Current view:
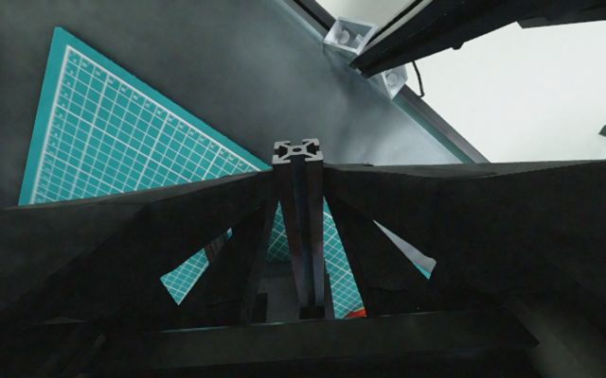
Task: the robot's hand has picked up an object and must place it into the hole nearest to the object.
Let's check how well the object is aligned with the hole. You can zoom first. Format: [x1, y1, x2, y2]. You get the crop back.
[270, 240, 370, 340]
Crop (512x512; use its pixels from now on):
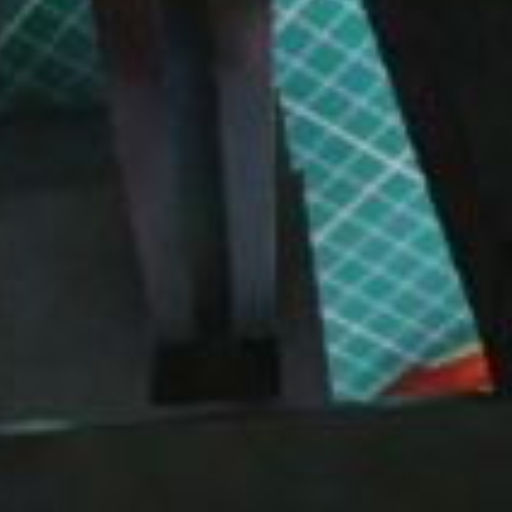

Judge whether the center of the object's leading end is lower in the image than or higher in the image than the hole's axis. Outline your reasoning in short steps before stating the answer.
Leading end at (210, 276), hole at (211, 324)
Gap along the axis ≈ 4.6 mm
Pushed straight in, it lands at (211, 282)
Its miss has a component of 41.9 px toward the top of the picture
Scale that way ≈ 6.52 px/mm
Offset = 41.9 / 6.52 = 6.4 mm
Answer: higher

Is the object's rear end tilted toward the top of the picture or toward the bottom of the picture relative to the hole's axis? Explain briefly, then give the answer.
Leading end at (210, 276)
50 mm back along its center line: (194, 120)
If it were straight, that would be at (196, 184)
The difference has a component of 66.3 px toward the top of the picture
At about 7.49 px/mm, that's 66.3 / 7.49 = 8.9 mm
Its rear end leans asin(8.9 / 50) = 10° that way, so its leading end points toward the bottom of the picture
Answer: up
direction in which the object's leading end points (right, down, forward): [0.07, 0.78, 0.62]
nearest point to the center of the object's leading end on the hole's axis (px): (210, 319)
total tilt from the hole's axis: 10 deg
